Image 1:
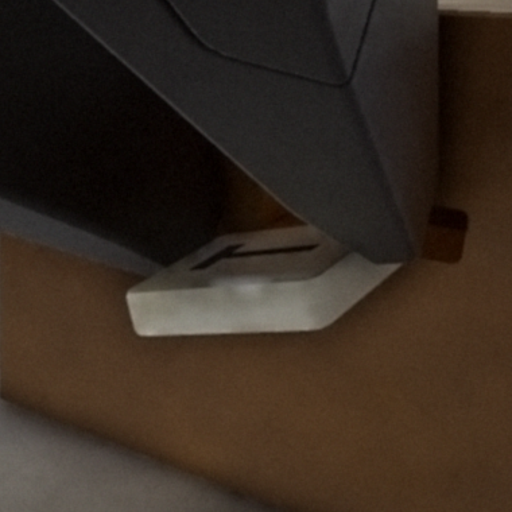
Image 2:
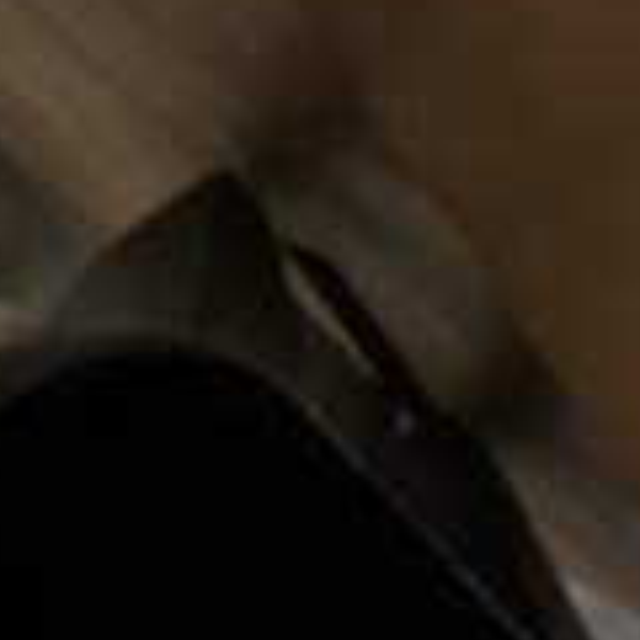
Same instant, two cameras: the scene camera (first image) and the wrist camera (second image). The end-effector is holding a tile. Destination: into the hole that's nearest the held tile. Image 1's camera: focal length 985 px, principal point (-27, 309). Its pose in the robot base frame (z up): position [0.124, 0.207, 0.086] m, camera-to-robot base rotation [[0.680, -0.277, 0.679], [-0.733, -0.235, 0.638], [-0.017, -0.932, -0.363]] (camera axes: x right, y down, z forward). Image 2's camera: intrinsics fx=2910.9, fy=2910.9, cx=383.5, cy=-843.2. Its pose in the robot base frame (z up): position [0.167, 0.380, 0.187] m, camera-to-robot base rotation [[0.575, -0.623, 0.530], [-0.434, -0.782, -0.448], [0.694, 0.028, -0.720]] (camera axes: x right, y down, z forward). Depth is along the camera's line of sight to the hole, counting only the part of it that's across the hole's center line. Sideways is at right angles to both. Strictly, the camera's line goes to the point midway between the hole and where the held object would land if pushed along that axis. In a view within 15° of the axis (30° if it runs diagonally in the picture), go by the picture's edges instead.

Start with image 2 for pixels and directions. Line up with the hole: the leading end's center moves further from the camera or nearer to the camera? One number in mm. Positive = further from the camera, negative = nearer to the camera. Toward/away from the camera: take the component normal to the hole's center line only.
+1

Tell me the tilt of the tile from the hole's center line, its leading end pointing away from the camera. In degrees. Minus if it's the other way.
-3

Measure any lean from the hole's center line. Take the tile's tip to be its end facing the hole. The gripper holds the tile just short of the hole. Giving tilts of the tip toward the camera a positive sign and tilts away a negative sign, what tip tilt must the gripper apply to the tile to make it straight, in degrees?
-3°

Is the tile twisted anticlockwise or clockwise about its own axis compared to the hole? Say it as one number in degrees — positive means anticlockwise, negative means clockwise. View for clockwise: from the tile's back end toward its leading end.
+17

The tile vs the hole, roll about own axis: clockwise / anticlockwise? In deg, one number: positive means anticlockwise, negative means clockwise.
+17

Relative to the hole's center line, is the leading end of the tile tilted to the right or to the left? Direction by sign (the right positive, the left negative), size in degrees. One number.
+1
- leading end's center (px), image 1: (310, 245)
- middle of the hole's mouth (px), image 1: (357, 218)
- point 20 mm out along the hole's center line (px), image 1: (257, 270)
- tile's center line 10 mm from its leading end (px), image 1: (263, 277)
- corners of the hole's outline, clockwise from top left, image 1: (264, 176), (470, 210), (460, 266), (260, 226)
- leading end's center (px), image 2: (298, 307)
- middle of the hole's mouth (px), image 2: (373, 344)
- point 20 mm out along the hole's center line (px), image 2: (175, 632)
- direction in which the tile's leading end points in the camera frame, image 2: [0.60, -0.64, 0.48]
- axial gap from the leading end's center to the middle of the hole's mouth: 1 mm
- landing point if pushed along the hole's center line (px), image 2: (310, 291)
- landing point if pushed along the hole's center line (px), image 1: (315, 243)

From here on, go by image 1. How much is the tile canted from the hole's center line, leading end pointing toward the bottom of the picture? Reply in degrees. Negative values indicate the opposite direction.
-3

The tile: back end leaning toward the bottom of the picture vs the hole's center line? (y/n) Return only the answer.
yes
